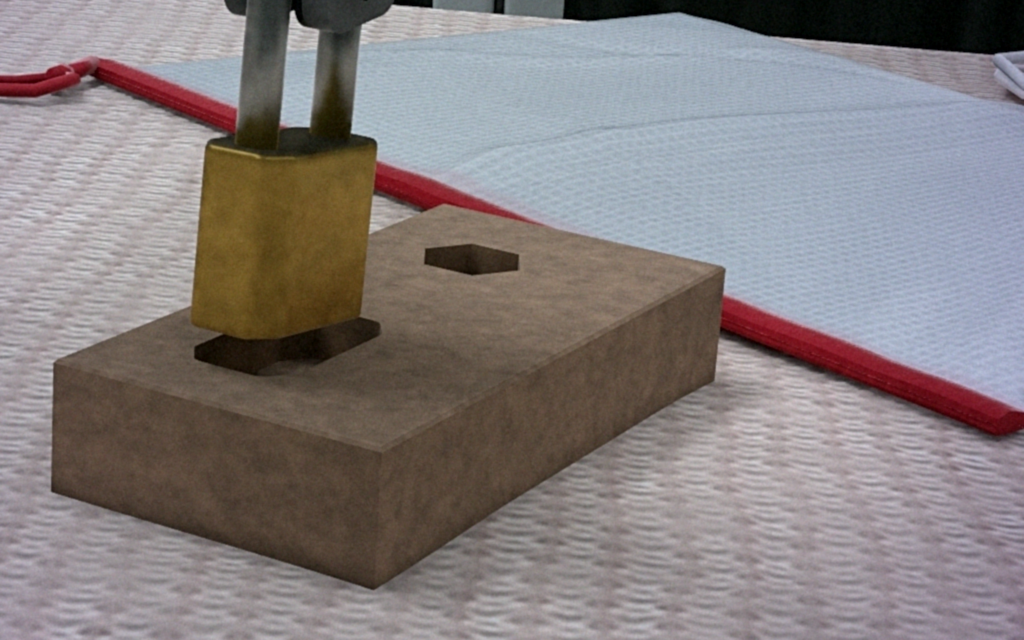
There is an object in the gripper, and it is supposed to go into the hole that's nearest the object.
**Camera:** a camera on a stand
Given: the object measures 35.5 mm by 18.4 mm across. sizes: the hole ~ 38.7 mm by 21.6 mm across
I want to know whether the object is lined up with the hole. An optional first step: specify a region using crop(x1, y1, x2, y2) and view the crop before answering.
crop(0, 40, 480, 520)
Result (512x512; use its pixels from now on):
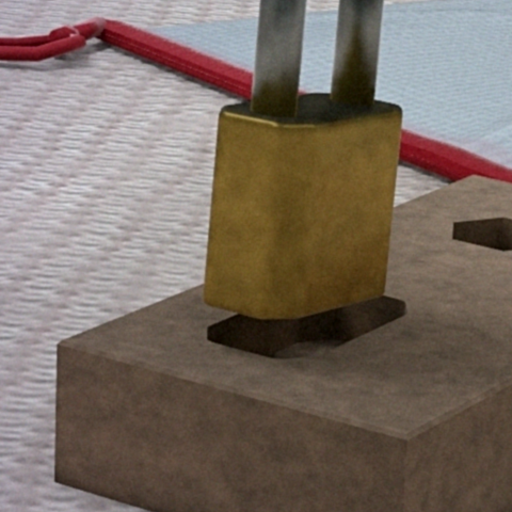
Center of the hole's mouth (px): (308, 320)
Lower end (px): (295, 297)
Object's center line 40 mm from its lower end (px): (318, 54)
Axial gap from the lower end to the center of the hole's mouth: 5 mm
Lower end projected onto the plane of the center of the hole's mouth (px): (294, 327)
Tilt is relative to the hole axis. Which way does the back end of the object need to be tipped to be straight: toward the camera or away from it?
The back end needs to be tipped toward the camera.
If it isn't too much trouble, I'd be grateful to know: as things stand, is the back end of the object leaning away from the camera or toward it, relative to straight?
Away
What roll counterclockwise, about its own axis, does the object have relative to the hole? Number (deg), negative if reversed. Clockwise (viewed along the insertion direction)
-1.4
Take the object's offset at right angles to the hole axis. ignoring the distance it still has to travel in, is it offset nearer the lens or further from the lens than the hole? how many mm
nearer the lens, 4 mm
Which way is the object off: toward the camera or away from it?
Toward the camera, 4 mm.
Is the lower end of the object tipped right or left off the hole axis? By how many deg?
Left, 2.7 deg
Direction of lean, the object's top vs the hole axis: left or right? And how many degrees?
Right, 2.7 deg
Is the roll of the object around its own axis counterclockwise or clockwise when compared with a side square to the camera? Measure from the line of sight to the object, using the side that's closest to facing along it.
Clockwise
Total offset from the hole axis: 5 mm
